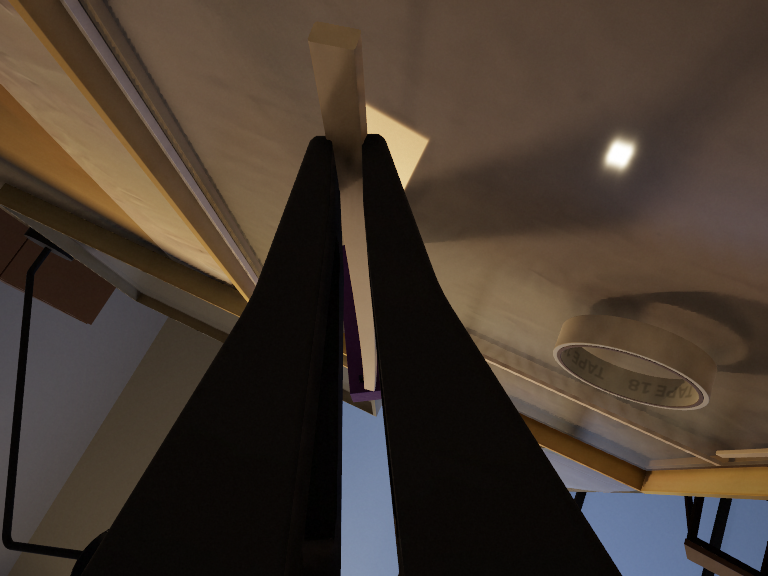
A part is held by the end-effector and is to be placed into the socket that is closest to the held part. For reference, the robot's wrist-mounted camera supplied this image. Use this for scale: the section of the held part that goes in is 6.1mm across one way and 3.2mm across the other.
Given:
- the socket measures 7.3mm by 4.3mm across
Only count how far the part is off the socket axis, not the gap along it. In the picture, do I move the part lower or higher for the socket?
Move it higher in the picture.
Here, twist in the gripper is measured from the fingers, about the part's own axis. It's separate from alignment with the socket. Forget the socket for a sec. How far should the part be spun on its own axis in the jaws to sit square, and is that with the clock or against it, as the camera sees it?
17.1 degrees against the clock
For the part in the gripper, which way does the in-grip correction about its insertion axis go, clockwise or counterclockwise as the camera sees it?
counterclockwise
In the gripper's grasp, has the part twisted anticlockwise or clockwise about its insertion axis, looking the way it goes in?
Clockwise
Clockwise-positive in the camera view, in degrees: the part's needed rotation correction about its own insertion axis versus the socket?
-20.7°
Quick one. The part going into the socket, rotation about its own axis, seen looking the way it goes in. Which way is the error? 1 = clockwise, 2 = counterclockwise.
1
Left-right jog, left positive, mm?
2.7 mm
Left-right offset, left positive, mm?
-2.7 mm
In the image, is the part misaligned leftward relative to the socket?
No
